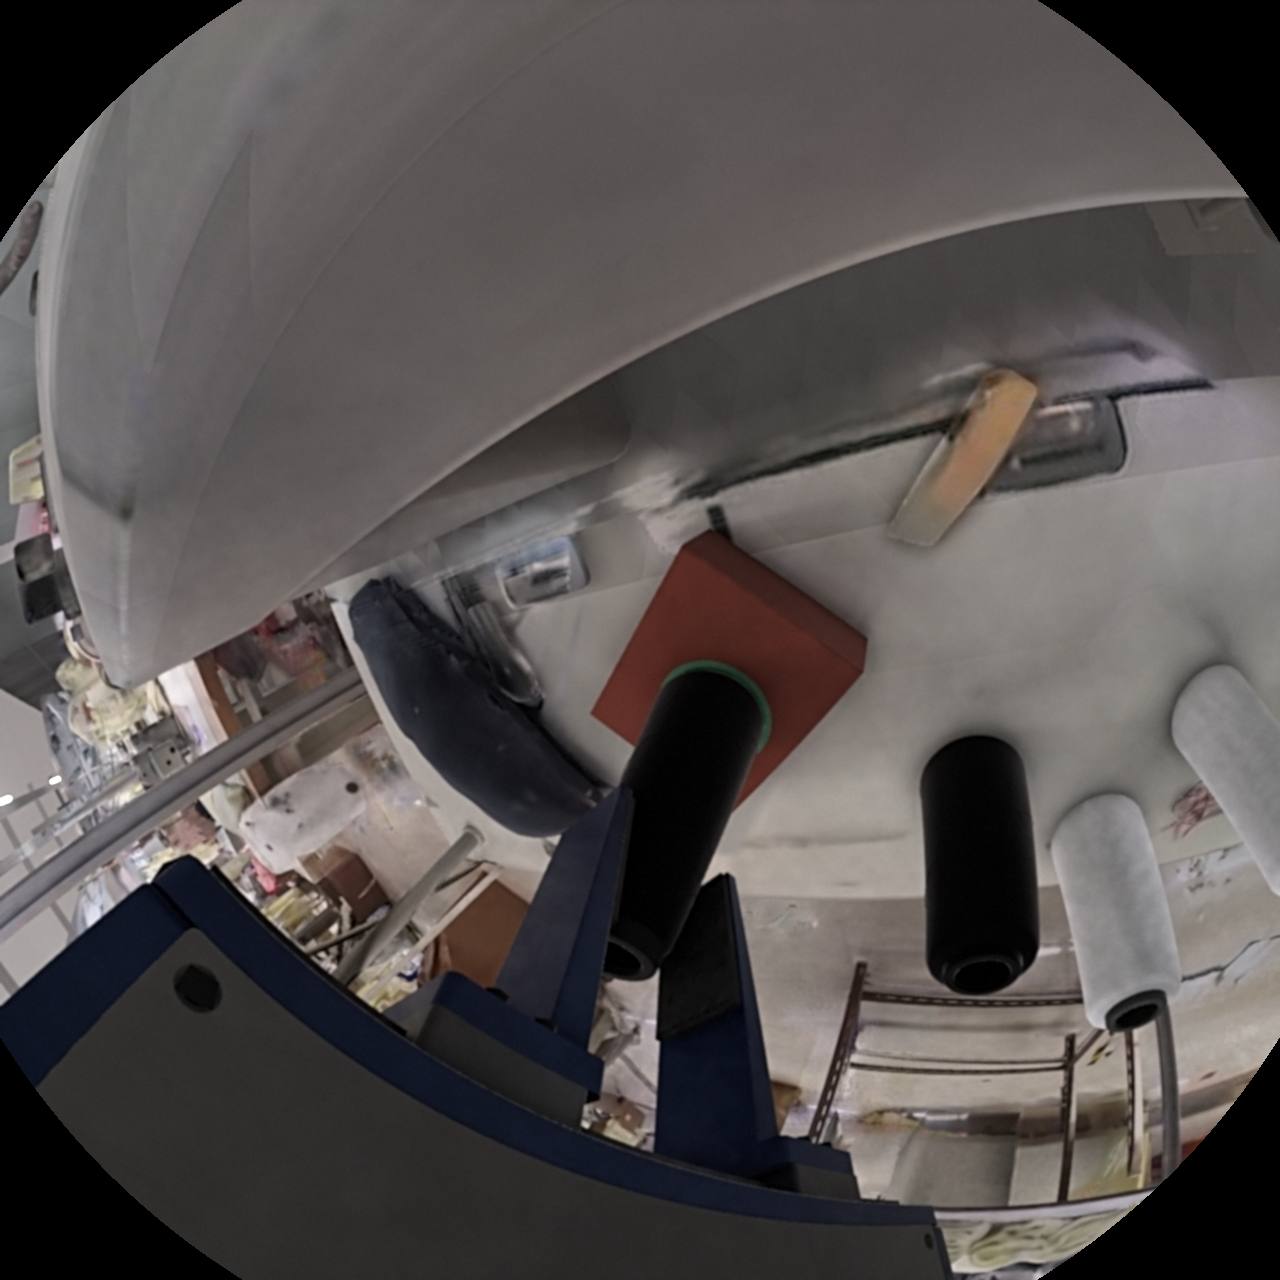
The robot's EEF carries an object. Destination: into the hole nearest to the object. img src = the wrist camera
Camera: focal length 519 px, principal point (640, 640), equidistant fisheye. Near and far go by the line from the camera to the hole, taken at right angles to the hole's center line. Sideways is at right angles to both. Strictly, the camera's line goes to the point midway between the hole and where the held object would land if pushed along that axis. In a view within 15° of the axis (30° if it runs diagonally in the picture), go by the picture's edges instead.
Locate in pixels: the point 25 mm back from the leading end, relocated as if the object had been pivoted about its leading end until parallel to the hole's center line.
(688, 746)
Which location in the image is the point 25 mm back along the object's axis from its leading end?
(695, 751)
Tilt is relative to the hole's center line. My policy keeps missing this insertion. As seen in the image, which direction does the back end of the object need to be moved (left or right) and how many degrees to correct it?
Left, 6.9 degrees
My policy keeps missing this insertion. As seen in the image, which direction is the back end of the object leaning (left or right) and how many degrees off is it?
Right, 6.9 degrees
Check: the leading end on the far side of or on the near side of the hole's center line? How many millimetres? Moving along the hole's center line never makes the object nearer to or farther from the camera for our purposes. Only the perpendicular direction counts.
near side, 7.7 mm
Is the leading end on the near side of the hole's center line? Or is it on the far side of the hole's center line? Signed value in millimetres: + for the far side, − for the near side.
-7.7
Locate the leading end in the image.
(710, 713)
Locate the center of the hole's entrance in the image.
(713, 715)
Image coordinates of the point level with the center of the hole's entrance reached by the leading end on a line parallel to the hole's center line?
(718, 702)
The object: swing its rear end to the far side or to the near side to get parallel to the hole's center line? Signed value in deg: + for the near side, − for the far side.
0.0
